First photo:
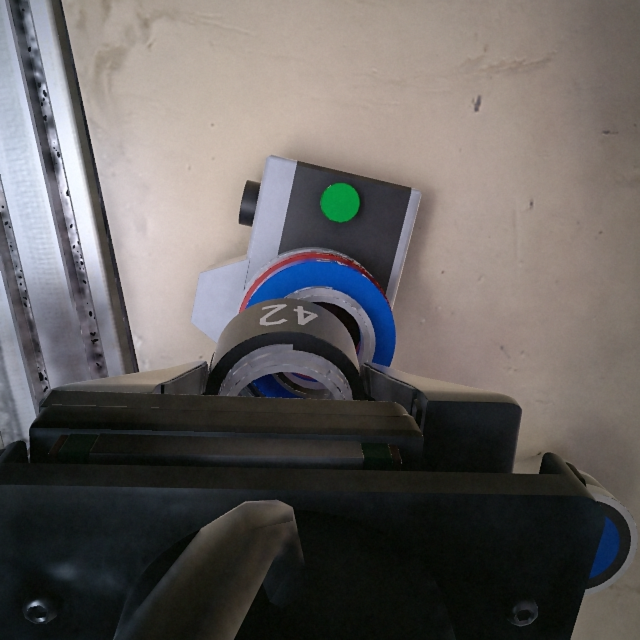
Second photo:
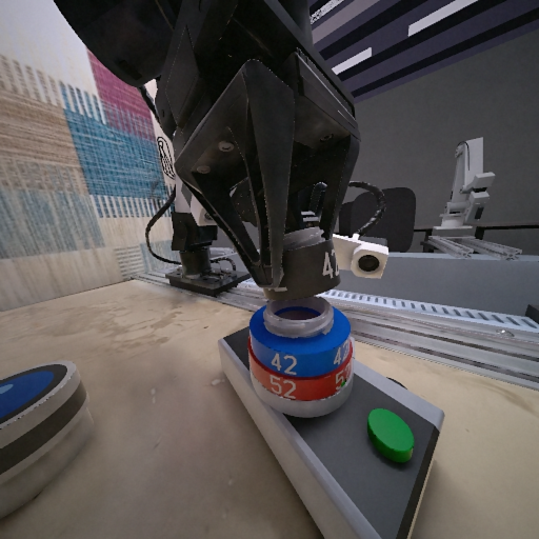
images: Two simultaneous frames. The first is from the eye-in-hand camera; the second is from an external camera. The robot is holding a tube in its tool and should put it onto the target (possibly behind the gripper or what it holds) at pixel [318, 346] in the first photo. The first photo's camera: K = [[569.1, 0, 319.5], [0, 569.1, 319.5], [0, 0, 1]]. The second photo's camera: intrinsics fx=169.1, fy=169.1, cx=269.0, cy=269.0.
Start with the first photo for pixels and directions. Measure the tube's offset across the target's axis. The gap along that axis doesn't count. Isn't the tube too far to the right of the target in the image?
No
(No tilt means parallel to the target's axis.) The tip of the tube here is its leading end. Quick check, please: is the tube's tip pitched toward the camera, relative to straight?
Yes
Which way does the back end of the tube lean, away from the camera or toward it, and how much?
Away from the camera, 13 degrees.
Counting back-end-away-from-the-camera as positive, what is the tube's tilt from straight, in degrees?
13 degrees
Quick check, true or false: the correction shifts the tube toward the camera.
True
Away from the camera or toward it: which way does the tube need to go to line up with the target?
toward
